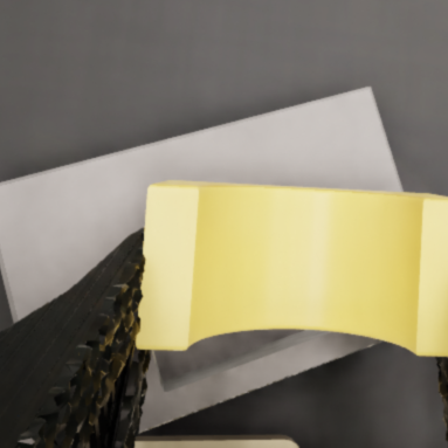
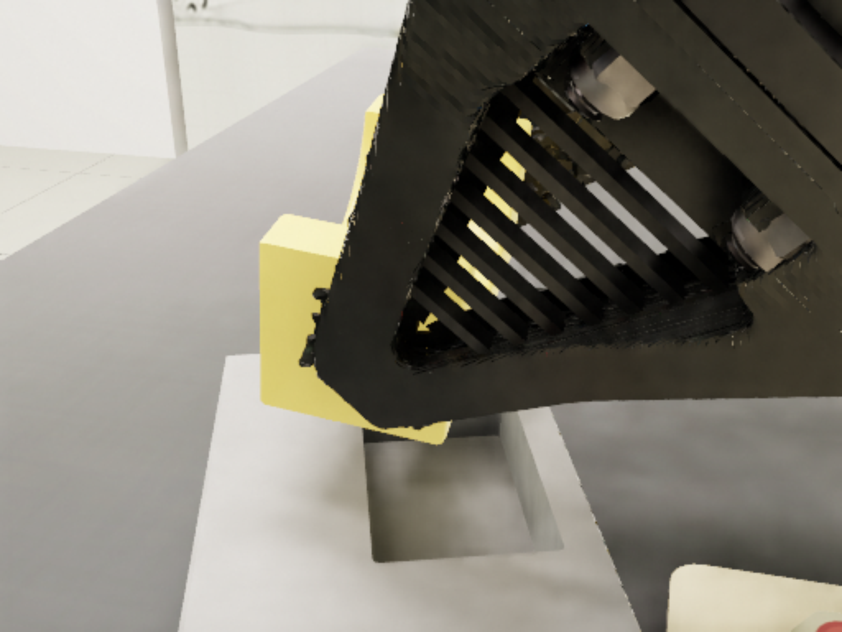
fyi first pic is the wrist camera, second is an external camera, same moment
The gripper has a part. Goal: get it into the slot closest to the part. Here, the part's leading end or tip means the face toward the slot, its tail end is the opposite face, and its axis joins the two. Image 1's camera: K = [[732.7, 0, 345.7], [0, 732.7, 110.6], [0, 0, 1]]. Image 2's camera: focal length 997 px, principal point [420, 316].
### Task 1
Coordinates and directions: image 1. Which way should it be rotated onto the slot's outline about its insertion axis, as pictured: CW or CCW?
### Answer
CCW
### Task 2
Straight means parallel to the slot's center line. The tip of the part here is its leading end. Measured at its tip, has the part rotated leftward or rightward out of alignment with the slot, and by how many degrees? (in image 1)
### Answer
Rightward, 7°
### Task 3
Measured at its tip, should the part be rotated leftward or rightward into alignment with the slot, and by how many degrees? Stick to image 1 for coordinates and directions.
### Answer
Leftward, 7°
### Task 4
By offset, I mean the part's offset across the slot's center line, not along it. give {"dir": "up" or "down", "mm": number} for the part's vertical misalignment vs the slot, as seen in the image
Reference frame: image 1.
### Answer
{"dir": "up", "mm": 8.6}
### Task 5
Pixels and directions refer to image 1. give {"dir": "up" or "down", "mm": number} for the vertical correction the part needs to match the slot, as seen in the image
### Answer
{"dir": "down", "mm": 8.6}
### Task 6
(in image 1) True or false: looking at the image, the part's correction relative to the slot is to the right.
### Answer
False
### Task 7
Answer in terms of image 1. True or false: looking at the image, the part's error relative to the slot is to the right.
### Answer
True
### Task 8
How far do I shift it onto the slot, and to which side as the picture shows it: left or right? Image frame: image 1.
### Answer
2.8 mm to the left
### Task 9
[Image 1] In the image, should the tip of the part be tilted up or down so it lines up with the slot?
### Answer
down
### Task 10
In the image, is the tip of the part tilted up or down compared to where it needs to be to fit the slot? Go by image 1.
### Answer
up
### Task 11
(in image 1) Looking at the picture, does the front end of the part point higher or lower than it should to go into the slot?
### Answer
higher
